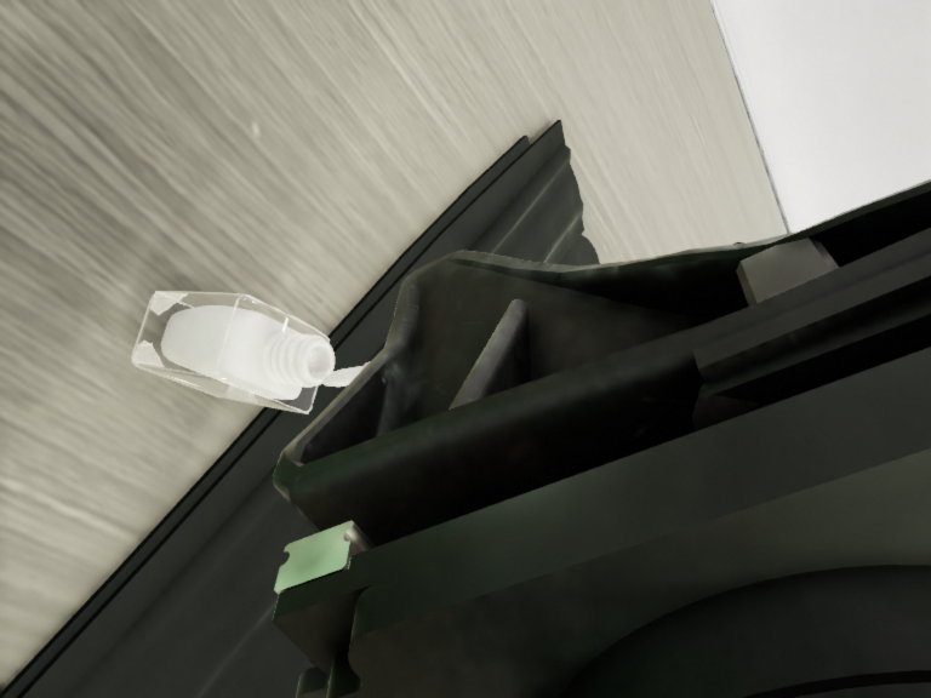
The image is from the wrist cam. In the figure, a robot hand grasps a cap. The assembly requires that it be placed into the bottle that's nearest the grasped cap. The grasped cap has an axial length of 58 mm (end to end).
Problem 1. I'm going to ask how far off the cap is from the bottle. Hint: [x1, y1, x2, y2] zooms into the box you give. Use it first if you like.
[250, 300, 380, 430]
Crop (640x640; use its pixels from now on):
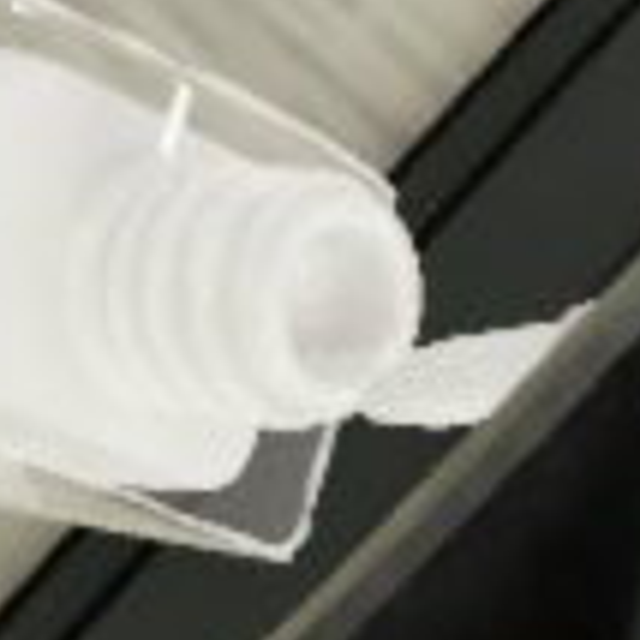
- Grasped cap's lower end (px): (375, 398)
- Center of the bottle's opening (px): (346, 305)
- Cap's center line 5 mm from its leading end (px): (462, 380)
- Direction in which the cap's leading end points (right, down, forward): [-0.84, 0.18, 0.52]
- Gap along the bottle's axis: 4.3 mm
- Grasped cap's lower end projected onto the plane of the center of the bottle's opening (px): (304, 389)

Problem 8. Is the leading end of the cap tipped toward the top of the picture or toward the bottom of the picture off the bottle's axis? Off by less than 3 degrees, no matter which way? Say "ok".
Down

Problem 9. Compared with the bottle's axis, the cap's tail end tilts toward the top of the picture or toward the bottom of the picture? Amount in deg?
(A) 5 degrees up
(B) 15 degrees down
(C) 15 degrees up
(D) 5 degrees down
C

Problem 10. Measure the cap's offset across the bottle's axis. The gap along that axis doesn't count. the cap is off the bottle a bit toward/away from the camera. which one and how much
toward, 1.9 mm

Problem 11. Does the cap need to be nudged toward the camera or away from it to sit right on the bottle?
Away from it
